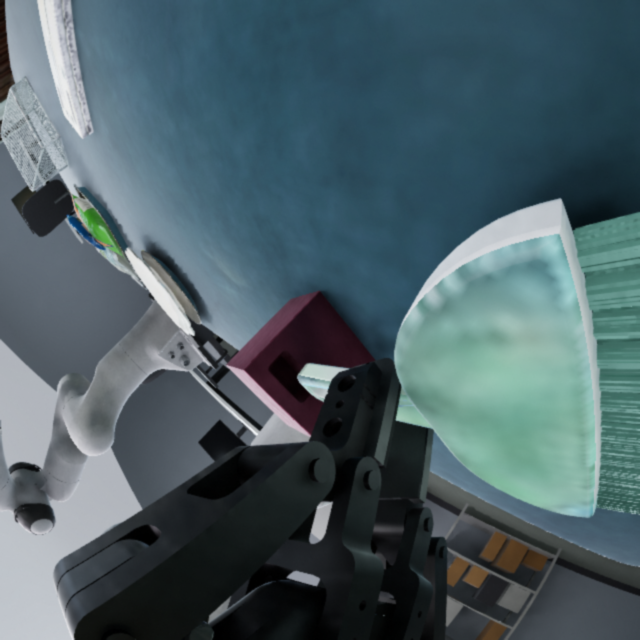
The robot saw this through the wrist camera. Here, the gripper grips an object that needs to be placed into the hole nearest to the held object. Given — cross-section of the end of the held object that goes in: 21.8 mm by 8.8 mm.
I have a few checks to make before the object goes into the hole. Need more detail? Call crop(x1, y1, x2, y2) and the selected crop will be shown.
crop(210, 230, 460, 480)
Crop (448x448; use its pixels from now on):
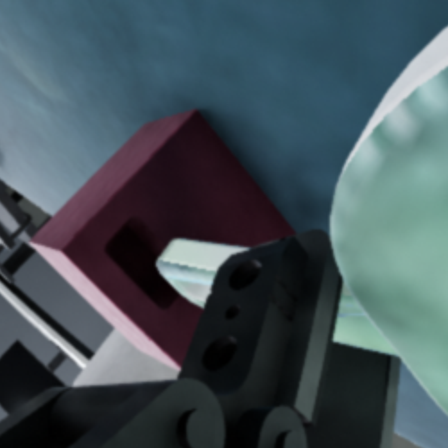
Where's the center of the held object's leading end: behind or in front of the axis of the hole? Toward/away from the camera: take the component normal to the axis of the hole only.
behind
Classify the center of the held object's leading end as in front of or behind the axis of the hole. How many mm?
behind, 6.5 mm
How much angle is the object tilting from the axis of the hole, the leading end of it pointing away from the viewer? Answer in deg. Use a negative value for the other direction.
-7
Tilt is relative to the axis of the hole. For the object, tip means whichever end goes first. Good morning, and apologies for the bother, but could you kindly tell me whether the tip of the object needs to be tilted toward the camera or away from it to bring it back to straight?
Away
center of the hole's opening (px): (149, 263)
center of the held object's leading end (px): (177, 272)
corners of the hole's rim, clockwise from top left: (134, 212), (194, 277), (164, 312), (101, 248)
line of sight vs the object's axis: 35°
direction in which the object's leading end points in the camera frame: [-0.59, 0.03, 0.81]
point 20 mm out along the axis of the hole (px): (183, 271)
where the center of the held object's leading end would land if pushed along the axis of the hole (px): (169, 270)
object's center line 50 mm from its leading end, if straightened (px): (292, 295)
